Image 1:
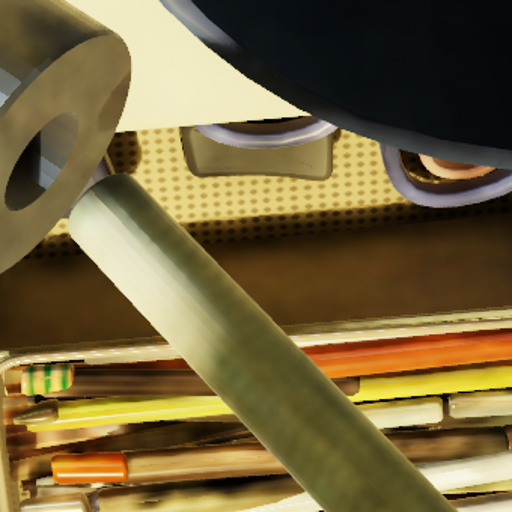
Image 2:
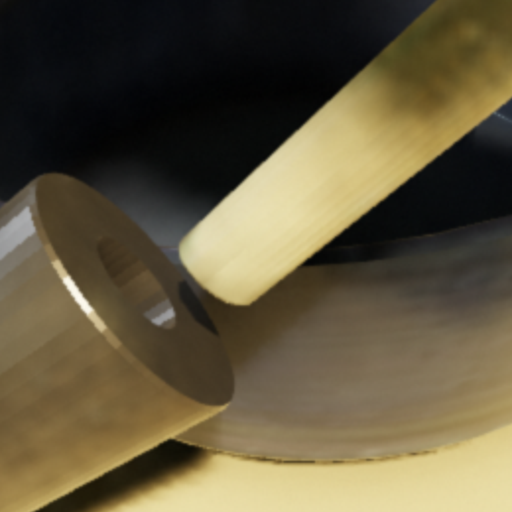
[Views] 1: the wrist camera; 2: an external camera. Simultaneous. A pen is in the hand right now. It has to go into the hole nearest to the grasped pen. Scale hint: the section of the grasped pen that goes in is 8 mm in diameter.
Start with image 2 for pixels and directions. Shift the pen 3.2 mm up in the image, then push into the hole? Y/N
No. Swing the pen's back end 7 degrees down in the image and 13 degrees away from the camera, pivoting on its leading end. Then make that move, and push it straight in.
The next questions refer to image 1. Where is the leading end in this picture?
[99, 203]
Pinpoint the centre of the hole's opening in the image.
[42, 161]
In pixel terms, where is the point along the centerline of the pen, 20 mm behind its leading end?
[237, 349]
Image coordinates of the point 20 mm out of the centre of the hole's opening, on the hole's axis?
[217, 279]
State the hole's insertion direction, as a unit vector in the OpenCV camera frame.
[-0.80, -0.52, 0.29]
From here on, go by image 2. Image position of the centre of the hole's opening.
[136, 281]
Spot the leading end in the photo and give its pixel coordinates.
[213, 272]
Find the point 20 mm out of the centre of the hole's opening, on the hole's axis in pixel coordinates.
[340, 140]
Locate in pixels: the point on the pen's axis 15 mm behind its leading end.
[353, 152]
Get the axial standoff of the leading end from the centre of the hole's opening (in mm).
5.8
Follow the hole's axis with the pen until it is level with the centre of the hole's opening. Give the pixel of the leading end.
[159, 307]
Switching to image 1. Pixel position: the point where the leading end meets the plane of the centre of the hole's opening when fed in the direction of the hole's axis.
[51, 171]
